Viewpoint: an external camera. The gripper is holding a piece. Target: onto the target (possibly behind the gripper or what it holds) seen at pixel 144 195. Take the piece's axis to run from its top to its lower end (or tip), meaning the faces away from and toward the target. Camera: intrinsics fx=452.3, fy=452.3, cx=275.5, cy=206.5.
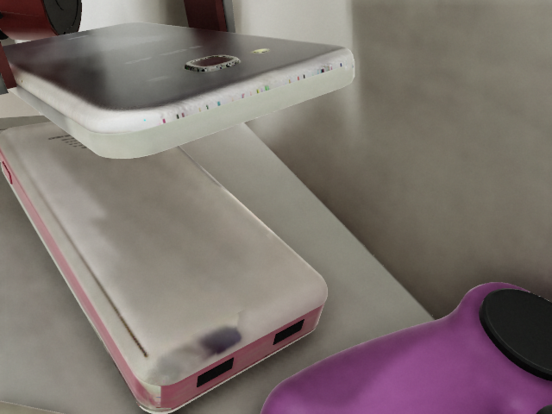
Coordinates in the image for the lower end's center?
[135, 75]
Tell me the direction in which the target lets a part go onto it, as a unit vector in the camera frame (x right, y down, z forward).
[-0.17, 0.79, 0.58]
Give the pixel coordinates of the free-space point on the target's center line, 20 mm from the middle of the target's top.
[144, 151]
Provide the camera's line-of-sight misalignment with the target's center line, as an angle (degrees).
54
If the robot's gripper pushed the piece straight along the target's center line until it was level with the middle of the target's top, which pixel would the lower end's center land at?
[137, 192]
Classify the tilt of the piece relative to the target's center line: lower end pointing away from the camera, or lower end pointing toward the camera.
toward
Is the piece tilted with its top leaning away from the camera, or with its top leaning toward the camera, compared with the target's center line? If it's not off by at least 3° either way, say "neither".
away
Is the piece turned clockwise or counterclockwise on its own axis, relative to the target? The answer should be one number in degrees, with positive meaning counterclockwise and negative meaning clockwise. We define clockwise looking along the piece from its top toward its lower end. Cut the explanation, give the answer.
0
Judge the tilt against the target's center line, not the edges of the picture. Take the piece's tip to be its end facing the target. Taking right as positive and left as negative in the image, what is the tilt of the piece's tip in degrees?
13°
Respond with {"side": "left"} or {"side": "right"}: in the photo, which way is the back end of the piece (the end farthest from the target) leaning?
{"side": "left"}
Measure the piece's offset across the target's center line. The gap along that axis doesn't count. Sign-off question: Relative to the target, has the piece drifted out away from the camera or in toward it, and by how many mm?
Out away from the camera, 2.1 mm
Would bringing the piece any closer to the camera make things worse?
No
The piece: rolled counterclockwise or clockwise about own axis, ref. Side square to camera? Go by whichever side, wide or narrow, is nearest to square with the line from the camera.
counterclockwise
